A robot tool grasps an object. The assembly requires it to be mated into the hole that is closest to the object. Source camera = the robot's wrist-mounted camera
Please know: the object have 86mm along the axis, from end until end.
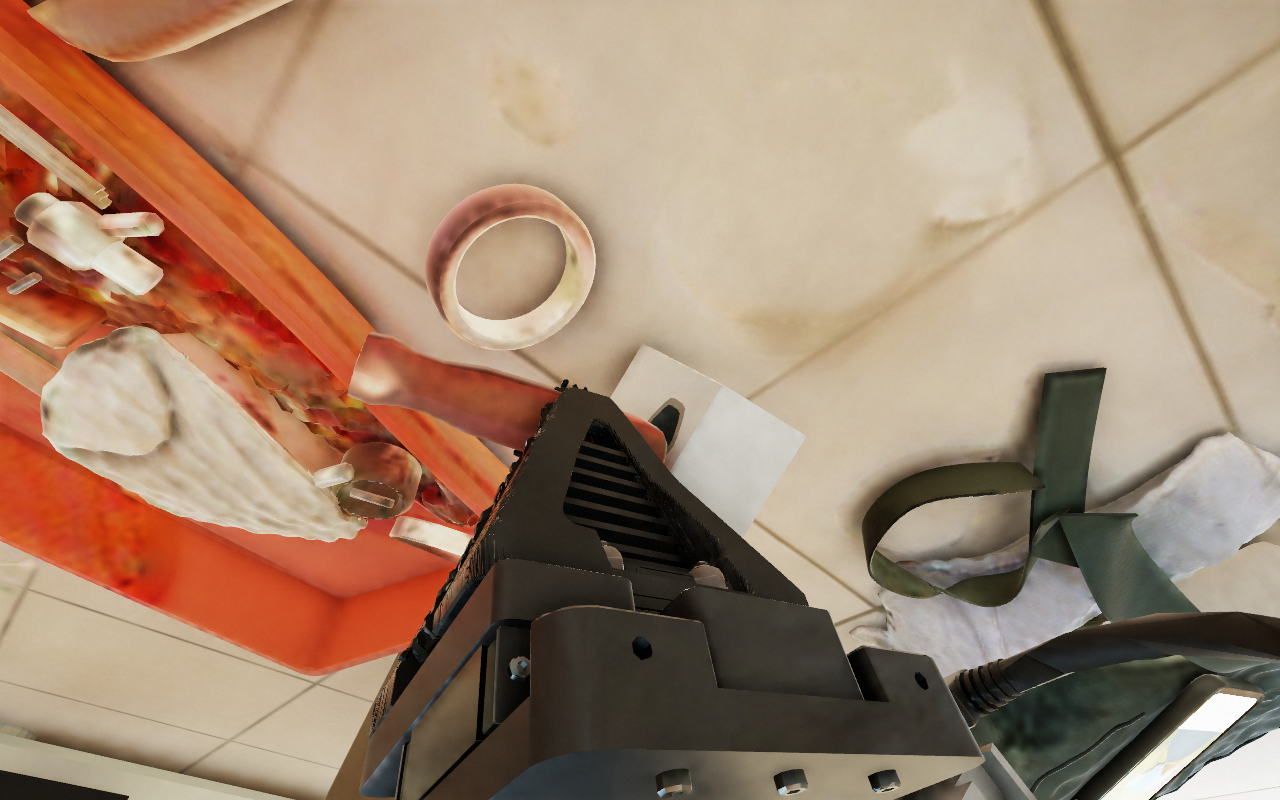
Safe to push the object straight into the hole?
Not yet. Tilt the object's tail end 9.4° up in the image, pivoting on its leading end. Shift the object 6.2 mm up in the image and 10.8 mm farther from the camera. Then slide it straight in.
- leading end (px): x=659, y=456
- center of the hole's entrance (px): x=659, y=433
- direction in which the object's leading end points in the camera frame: [0.87, 0.31, 0.39]
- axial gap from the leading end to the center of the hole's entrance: 1.3 mm
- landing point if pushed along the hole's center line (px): x=663, y=458
